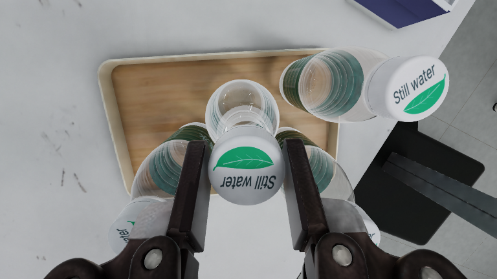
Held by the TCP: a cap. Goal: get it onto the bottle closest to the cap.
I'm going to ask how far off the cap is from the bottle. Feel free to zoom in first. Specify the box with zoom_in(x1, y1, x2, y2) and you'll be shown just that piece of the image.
zoom_in(150, 100, 290, 240)
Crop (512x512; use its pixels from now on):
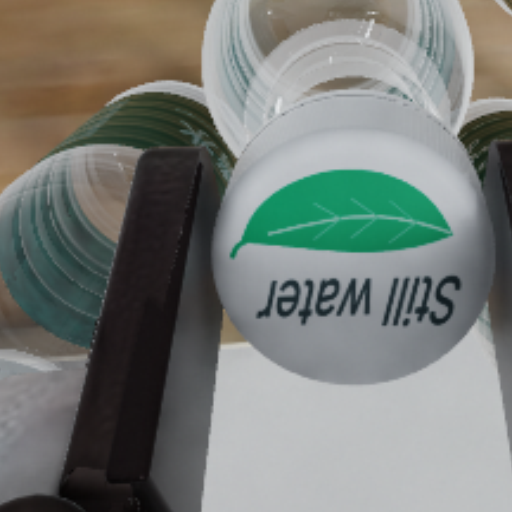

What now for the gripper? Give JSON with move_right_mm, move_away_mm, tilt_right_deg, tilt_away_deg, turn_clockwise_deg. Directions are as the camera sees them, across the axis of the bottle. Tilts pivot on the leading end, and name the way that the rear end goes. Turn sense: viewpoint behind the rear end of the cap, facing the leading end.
{"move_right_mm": 1.0, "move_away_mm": -5.9, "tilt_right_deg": 4, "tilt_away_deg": 0, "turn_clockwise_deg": 0}
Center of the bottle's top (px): [353, 155]
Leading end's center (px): [354, 211]
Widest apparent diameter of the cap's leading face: 253 px
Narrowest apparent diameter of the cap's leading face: 234 px
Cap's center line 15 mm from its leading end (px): [353, 263]
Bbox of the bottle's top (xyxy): [257, 61, 448, 244]
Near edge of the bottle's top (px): [338, 62]
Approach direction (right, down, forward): [-0.06, -0.28, 0.96]
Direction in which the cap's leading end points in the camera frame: [0.01, -0.29, 0.96]
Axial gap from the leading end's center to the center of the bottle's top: 5 mm
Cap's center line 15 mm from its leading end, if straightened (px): [362, 261]
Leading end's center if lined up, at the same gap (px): [355, 167]
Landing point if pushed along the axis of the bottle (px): [352, 197]
